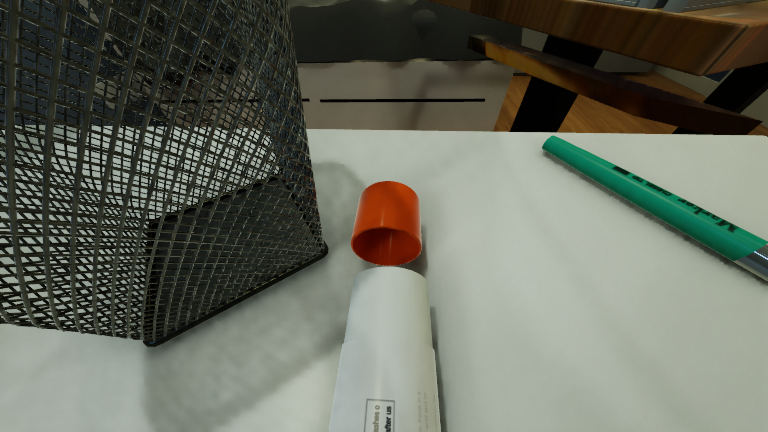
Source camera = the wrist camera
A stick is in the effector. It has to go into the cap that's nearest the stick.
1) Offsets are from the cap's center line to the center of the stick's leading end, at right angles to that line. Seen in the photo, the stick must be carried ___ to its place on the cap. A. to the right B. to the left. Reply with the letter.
B

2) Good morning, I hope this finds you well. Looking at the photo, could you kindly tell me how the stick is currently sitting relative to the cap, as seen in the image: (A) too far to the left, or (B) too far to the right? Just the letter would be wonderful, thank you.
B

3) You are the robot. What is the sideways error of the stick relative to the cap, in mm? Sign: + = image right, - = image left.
+2.5 mm

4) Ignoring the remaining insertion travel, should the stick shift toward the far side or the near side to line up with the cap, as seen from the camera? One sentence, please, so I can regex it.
It should shift toward the far side.

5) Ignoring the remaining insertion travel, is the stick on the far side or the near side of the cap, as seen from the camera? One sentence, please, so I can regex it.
It is on the near side.

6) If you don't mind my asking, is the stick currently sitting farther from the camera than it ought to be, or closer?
closer
